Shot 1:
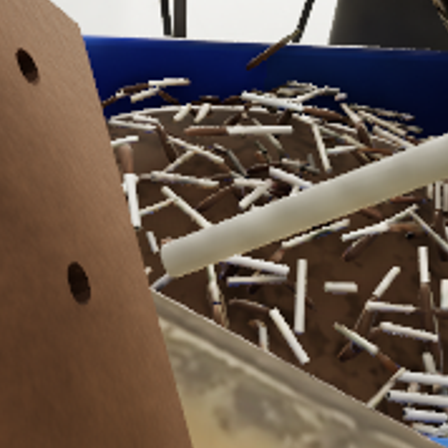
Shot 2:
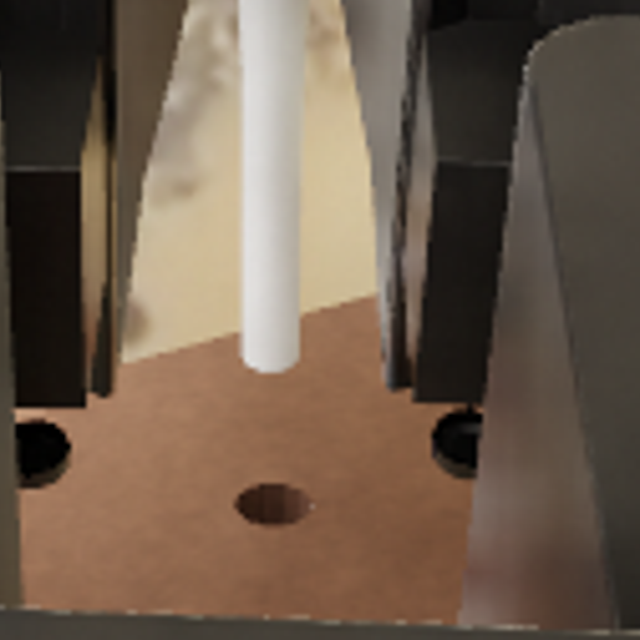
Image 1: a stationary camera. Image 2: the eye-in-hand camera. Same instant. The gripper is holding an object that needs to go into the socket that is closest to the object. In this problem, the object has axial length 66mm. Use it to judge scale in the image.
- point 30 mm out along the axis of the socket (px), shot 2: [277, 169]
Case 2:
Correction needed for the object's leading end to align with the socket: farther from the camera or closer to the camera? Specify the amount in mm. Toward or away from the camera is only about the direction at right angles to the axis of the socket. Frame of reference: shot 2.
2 mm closer
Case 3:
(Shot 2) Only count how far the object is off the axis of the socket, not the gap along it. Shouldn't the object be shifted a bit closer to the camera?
Yes
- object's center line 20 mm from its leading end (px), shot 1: [309, 207]
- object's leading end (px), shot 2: [270, 356]
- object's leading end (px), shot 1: [168, 261]
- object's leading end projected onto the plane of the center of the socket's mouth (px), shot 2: [269, 487]
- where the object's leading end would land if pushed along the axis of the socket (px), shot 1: [88, 290]
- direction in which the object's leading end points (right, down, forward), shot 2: [0.00, 0.93, 0.37]
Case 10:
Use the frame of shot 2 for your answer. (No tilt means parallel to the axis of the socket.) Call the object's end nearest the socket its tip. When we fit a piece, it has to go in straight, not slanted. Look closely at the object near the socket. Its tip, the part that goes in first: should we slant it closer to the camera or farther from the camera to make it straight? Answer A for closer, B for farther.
A
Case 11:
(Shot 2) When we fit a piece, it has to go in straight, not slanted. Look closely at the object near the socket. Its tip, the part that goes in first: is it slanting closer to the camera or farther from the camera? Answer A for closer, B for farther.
B
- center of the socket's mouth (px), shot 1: [79, 283]
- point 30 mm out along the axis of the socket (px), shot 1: [288, 208]
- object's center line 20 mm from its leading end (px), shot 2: [272, 133]
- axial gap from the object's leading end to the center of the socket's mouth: 12 mm
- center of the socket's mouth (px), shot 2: [274, 504]
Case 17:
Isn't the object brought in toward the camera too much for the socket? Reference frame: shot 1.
No
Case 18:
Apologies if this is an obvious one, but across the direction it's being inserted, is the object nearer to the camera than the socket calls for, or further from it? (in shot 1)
further
